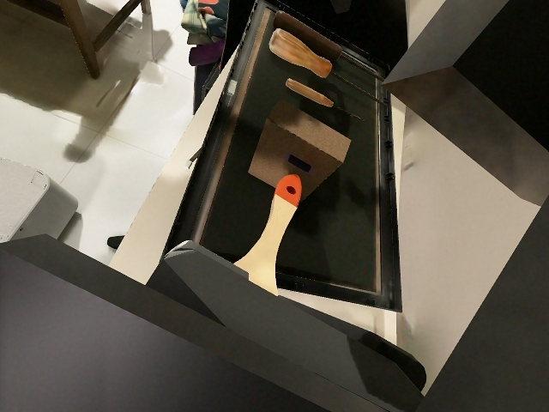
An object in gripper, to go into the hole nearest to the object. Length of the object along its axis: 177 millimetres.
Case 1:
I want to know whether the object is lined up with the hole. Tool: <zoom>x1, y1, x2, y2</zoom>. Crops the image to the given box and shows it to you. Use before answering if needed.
<zoom>240, 130, 360, 250</zoom>
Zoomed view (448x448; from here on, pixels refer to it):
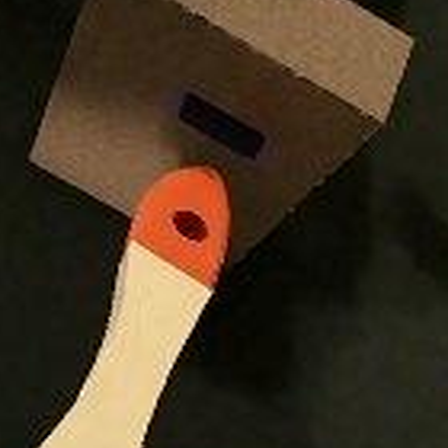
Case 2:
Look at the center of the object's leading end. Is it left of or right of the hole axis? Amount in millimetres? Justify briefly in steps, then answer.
Leading end at [208, 177], hole at [220, 127]
Gap along the axis ≈ 16.0 mm
Pushed straight in, it lands at [230, 130]
Its miss has a component of 10.3 px right
Scale that way ≈ 3.94 px/mm
Offset = 10.3 / 3.94 = 2.6 mm
=> right, 2.6 mm
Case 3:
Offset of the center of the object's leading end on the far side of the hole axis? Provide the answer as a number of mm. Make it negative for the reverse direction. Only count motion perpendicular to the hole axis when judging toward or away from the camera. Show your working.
Leading end at [208, 177], hole at [220, 127]
Gap along the axis ≈ 16.0 mm
Pushed straight in, it lands at [230, 130]
Its miss has a component of 1.4 px toward the camera
Scale that way ≈ 2.53 px/mm
Offset = 1.4 / 2.53 = 0.6 mm
=> -0.6
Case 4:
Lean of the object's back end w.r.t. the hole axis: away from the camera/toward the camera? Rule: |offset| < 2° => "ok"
toward
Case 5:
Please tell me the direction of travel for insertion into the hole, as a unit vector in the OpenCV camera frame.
[0.40, -0.80, 0.44]
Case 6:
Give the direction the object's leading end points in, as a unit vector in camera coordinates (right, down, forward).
[0.36, -0.69, 0.63]
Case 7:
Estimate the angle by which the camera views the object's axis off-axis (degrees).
41°
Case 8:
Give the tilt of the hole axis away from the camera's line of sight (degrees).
51°
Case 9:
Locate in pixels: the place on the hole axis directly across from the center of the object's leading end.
[198, 173]
